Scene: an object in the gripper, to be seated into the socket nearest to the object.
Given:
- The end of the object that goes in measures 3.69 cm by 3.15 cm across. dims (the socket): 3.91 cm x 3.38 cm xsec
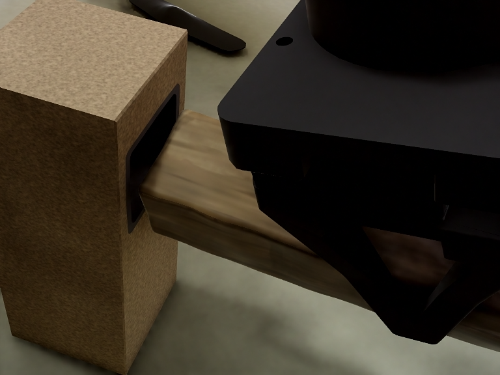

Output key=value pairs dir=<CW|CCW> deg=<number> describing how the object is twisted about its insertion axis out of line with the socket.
dir=CCW deg=17.6
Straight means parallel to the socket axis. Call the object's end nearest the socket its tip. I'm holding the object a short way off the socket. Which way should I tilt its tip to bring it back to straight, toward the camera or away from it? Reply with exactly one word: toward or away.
toward
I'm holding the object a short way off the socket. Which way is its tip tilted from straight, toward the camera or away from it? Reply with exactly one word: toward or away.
away
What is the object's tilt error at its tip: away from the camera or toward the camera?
The tip is off by 3.5° away from the camera.
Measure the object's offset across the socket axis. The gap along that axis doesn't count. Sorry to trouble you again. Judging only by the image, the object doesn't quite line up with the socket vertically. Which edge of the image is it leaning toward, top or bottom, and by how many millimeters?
Bottom, 3.0 mm
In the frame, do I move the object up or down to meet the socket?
up
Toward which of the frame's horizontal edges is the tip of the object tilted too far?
Toward the top edge
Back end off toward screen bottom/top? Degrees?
Toward screen bottom, 2.0°
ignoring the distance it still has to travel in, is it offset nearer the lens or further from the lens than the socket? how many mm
nearer the lens, 3.2 mm
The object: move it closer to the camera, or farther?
Farther
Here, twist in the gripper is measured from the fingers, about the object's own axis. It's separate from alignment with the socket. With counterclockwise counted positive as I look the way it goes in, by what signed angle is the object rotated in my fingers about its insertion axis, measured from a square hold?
12.9°
